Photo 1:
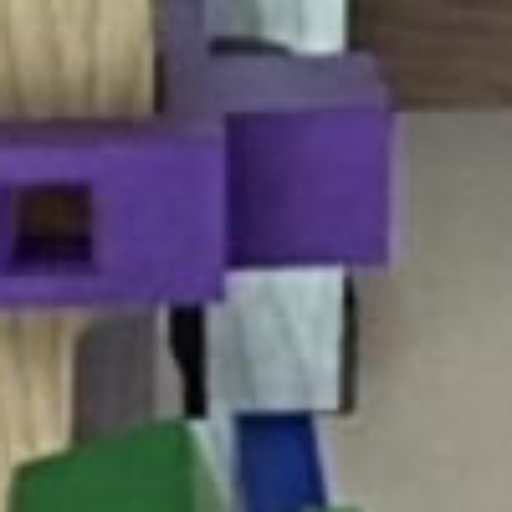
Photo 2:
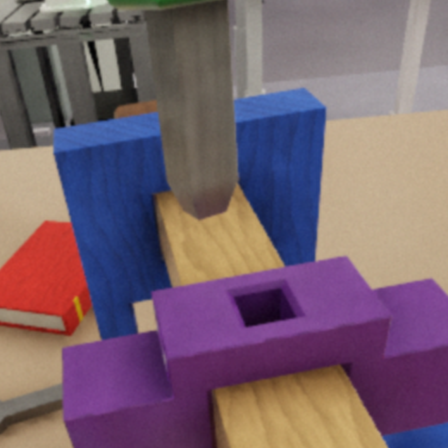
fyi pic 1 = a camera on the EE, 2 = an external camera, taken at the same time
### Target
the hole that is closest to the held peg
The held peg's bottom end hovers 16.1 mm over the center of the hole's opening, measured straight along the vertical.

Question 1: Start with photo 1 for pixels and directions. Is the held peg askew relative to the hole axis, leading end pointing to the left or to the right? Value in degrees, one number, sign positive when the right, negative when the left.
0
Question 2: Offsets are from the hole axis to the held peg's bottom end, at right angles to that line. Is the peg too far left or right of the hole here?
right
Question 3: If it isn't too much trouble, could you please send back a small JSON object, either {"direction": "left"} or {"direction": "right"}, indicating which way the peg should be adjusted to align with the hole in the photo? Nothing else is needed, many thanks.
{"direction": "left"}
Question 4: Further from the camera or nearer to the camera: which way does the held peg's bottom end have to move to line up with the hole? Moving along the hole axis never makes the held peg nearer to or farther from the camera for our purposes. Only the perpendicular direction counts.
Nearer
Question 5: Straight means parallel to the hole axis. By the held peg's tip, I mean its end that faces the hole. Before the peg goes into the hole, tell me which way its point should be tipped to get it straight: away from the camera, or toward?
Away
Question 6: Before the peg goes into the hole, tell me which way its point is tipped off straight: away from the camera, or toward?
Toward
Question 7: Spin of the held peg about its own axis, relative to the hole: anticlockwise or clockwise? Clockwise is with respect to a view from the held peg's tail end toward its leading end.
Anticlockwise
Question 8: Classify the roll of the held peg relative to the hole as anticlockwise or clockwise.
Anticlockwise
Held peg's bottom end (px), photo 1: [128, 331]
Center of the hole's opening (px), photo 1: [48, 228]
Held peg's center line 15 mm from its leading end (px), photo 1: [127, 418]
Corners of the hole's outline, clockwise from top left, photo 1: [0, 186], [93, 183], [96, 269], [5, 271]
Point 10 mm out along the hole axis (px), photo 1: [44, 265]
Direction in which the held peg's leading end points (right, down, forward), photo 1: [-0.02, -0.50, 0.87]
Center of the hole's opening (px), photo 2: [264, 302]
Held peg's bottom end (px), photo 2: [205, 212]
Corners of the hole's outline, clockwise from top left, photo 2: [230, 291], [282, 281], [300, 314], [244, 325]
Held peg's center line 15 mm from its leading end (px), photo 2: [195, 109]
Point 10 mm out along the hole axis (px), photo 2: [264, 251]
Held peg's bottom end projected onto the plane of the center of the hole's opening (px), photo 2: [211, 295]
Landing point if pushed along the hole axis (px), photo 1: [128, 267]
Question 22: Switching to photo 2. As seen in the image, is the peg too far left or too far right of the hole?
Too far left
